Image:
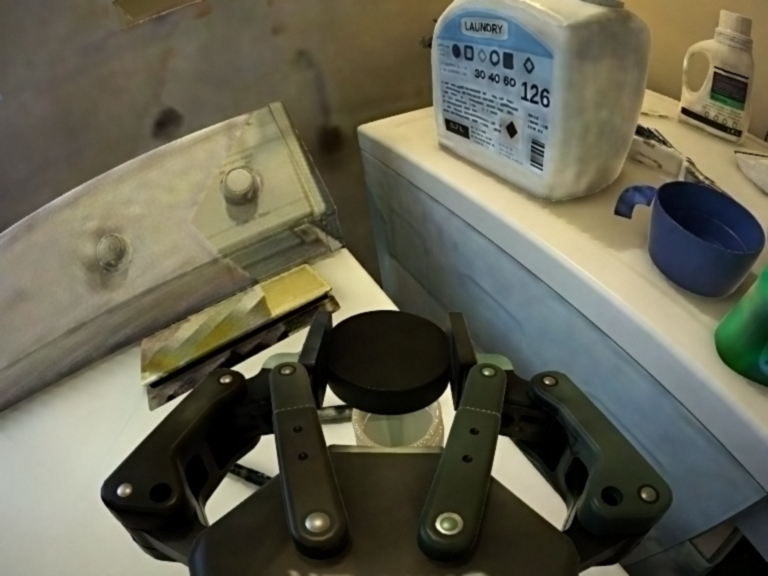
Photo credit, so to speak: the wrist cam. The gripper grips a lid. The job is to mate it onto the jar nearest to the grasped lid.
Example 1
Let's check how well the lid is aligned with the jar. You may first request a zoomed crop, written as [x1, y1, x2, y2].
[290, 260, 500, 470]
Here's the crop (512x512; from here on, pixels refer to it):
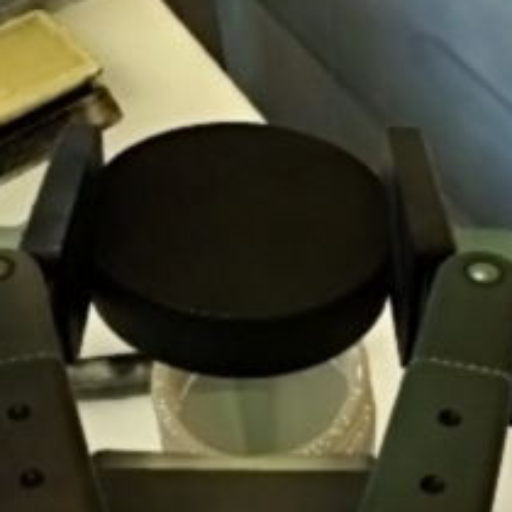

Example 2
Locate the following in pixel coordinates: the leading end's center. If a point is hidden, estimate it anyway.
[237, 267]

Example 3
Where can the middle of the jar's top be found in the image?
[258, 372]

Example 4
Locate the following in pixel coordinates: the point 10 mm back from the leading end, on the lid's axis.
[238, 221]

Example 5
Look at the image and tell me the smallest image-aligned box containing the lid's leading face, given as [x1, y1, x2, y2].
[85, 177, 390, 379]

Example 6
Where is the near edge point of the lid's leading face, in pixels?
[266, 381]

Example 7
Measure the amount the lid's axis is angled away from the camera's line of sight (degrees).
47.3

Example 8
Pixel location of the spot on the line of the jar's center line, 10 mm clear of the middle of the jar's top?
[253, 347]

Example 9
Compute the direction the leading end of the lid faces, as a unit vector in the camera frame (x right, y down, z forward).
[-0.01, 0.86, 0.51]

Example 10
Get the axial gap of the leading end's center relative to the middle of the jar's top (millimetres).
37.0

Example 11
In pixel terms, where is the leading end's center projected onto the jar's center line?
[237, 267]

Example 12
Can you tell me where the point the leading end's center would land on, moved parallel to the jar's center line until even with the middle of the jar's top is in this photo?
[258, 372]

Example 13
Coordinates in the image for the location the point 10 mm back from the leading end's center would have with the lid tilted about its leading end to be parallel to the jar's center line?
[230, 231]

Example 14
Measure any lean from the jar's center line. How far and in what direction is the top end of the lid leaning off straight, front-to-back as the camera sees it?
10.7° away from the camera

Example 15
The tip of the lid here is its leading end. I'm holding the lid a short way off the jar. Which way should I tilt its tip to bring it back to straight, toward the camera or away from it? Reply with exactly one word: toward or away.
away

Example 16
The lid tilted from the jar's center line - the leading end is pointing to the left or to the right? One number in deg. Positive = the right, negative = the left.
-9.2
